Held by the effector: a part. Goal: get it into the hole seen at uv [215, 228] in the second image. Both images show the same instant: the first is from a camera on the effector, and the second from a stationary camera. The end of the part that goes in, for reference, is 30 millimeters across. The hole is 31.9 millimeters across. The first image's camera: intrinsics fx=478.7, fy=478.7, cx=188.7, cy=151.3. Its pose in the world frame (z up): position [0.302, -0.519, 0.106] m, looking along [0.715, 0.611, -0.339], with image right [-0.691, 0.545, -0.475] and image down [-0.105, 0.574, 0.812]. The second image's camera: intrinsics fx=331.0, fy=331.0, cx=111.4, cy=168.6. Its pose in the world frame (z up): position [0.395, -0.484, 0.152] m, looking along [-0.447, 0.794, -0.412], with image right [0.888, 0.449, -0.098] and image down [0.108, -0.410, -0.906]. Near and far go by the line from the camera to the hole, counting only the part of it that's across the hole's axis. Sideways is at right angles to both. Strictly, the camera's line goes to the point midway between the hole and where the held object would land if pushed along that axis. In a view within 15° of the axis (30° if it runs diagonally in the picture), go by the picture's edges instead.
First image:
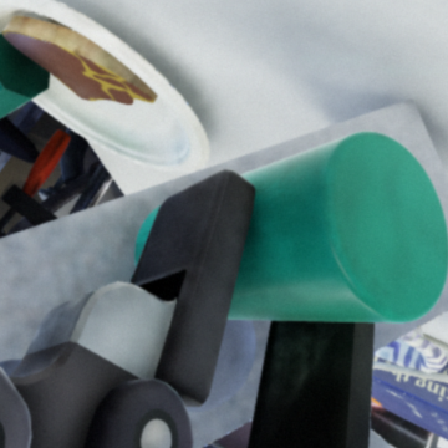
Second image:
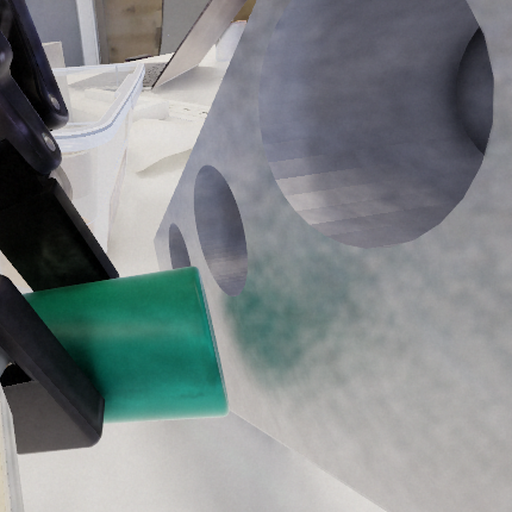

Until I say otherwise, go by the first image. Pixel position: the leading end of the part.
x=185, y=256
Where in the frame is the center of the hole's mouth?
x=198, y=344
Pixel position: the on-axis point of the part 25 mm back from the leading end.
x=248, y=246
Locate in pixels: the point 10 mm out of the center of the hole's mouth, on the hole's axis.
x=211, y=350
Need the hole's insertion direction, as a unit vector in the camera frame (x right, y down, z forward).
[-0.27, 0.23, 0.93]
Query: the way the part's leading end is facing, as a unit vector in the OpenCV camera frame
[-0.54, 0.26, 0.80]
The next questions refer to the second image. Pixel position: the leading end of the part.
x=213, y=333
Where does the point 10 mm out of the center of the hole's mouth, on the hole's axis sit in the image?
x=176, y=234
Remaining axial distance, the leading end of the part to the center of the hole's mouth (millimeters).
6 mm
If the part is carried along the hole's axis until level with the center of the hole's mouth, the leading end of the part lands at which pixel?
x=241, y=328
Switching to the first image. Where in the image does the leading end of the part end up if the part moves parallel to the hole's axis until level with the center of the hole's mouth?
x=179, y=257
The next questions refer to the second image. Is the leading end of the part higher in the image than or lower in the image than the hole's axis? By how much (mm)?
23 mm lower
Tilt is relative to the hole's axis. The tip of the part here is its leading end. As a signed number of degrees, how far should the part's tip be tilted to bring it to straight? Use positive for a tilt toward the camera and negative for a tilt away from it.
-17°
